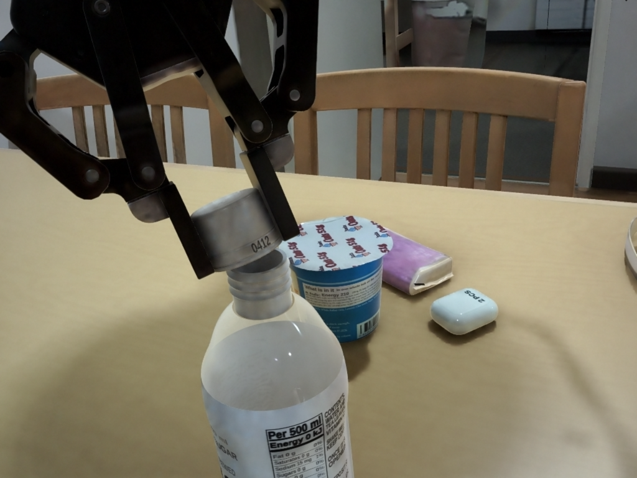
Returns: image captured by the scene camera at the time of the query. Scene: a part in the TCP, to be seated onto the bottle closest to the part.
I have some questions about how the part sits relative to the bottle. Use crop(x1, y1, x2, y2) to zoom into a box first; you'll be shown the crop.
crop(190, 180, 320, 310)
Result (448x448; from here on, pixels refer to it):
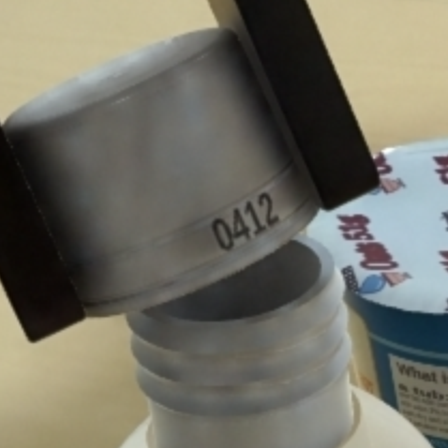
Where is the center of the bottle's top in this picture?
x=231, y=276
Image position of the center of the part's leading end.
x=195, y=255
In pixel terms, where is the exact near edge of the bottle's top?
x=240, y=326
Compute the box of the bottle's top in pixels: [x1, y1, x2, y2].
[128, 227, 334, 328]
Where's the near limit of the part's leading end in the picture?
x=191, y=293
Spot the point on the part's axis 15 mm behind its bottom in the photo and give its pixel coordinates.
x=144, y=140
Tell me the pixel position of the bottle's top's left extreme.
x=127, y=292
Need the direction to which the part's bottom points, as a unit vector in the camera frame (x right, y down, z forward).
[0.36, 0.90, 0.25]
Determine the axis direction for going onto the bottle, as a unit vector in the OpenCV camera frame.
[0.09, 0.89, 0.45]
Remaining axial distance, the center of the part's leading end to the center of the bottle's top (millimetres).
5.4 mm
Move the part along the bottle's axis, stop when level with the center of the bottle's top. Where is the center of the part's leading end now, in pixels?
x=201, y=295
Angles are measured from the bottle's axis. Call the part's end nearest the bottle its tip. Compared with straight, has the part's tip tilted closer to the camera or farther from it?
Closer to the camera.
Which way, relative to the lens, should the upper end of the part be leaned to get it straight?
Toward the lens
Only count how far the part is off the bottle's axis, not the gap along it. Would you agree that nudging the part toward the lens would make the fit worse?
Yes
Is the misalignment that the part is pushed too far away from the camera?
No
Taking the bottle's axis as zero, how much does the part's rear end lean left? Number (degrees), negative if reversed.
14
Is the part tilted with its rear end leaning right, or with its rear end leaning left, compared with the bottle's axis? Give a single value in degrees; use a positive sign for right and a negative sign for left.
-14
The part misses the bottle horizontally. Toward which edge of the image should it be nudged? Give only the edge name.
right
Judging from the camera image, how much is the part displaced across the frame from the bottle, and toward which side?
3.9 mm toward the left
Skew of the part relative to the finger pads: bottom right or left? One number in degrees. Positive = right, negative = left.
0
